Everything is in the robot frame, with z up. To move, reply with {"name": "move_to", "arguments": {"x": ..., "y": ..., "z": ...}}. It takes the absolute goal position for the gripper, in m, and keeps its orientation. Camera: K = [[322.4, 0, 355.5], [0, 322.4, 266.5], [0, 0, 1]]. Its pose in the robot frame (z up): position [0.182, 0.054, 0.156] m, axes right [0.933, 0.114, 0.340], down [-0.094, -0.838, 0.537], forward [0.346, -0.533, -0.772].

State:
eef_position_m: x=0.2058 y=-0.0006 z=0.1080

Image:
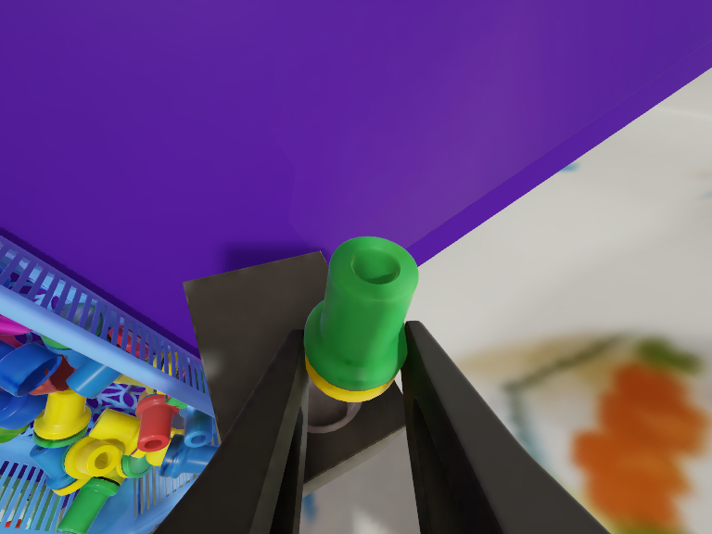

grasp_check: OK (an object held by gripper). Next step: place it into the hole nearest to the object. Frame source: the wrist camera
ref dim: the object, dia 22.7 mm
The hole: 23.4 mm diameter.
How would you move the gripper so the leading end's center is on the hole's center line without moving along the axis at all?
{"name": "move_to", "arguments": {"x": 0.2014, "y": 0.0002, "z": 0.1052}}
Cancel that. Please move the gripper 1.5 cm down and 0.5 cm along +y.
{"name": "move_to", "arguments": {"x": 0.2058, "y": 0.0044, "z": 0.0930}}
